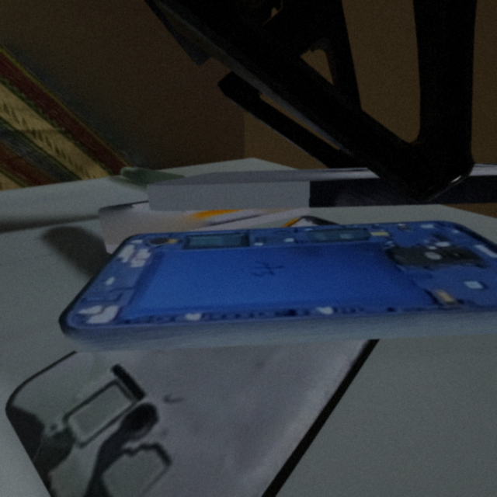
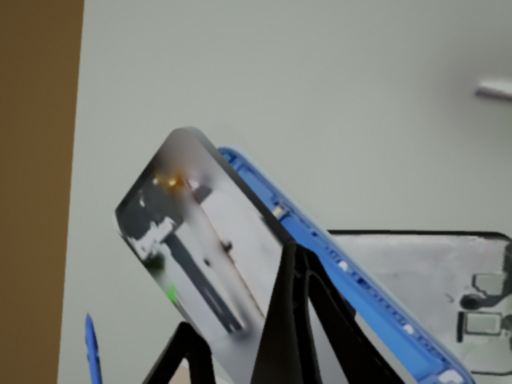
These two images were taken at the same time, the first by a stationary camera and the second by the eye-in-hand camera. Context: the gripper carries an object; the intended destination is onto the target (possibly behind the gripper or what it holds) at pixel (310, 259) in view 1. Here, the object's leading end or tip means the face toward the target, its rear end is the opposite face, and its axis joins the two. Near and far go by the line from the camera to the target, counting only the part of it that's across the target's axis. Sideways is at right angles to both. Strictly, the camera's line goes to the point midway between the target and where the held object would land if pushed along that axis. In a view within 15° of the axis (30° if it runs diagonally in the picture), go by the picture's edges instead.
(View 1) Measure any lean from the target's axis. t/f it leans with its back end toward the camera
false
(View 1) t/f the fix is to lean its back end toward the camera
true
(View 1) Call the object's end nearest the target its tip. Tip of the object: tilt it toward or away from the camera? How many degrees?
Away, 8°
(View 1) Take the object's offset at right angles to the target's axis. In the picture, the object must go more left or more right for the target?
More left
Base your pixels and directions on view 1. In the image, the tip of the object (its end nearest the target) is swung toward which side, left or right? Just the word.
right
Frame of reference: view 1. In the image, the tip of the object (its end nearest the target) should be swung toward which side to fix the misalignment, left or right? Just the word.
left
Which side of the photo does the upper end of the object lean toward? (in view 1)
The left.
